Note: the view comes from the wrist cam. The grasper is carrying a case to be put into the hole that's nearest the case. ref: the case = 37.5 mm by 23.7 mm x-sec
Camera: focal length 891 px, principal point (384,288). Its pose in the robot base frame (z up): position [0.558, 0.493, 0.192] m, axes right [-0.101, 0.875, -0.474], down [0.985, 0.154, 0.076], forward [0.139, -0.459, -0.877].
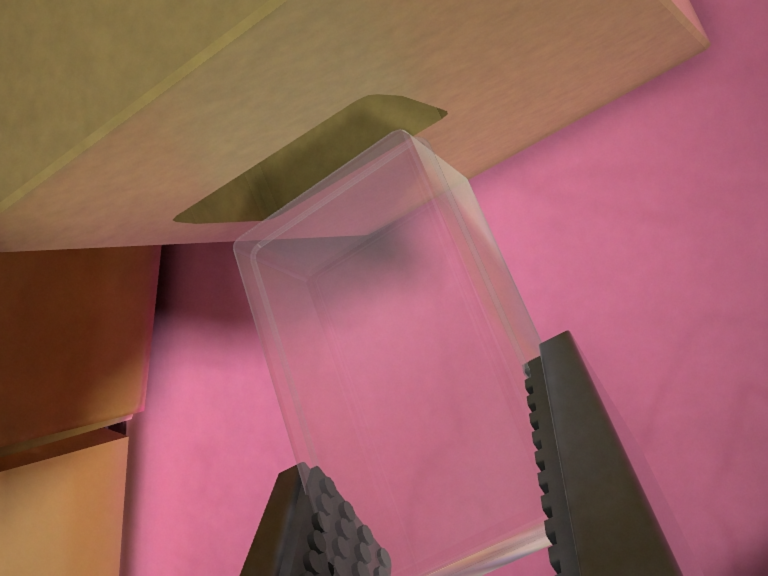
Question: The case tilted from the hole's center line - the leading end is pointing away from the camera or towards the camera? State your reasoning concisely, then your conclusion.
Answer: If it were straight, the case would be seen about 77° from end-on
It's seen about 58° from end-on
Its rear end leans 77 - 58 = 19° towards the camera, so its leading end points away from the camera
Answer: away
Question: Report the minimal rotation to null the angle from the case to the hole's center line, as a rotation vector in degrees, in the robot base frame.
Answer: [-9, 15, -7]
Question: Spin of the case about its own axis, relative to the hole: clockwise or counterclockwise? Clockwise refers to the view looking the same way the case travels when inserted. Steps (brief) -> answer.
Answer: Across its leading end, its midline runs from (267,256) to (436,143)
Matched to the hole, that would run from (272,258) to (431,140)
So it's rolled about 5° clockwise
Answer: clockwise
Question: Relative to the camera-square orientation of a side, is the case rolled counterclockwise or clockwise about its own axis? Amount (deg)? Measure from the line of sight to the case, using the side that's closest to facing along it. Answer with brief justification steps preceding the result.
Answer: Across its leading end, its midline runs from (267,256) to (436,143)
Square to the camera, that would run from (246,240) to (449,164)
So it's rolled about 24° counterclockwise
Answer: counterclockwise, 24 degrees
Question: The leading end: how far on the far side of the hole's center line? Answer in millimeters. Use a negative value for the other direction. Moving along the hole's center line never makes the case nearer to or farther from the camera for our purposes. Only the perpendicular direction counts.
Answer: 11.9
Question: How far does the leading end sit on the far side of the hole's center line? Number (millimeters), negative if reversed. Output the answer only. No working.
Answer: 11.9
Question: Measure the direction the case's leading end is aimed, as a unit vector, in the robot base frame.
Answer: [-0.73, -0.61, -0.30]
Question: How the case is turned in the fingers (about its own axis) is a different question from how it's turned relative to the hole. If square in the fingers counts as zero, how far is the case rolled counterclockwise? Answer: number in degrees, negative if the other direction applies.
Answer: 6
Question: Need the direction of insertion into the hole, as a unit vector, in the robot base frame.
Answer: [-0.84, -0.54, 0.00]
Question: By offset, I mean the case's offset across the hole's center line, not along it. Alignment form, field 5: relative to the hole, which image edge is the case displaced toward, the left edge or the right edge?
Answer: Right edge
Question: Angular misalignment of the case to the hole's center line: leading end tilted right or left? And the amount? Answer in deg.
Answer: right, 2 degrees
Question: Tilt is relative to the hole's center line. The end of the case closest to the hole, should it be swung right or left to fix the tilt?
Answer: It should be swung left.
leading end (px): (348,202)
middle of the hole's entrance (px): (312,166)
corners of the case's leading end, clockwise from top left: (224,238), (401,115), (466,167), (304,272)
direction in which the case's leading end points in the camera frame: [-0.32, -0.84, 0.44]
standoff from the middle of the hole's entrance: 4.7 mm
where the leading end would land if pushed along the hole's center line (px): (337,177)
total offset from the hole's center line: 12.3 mm
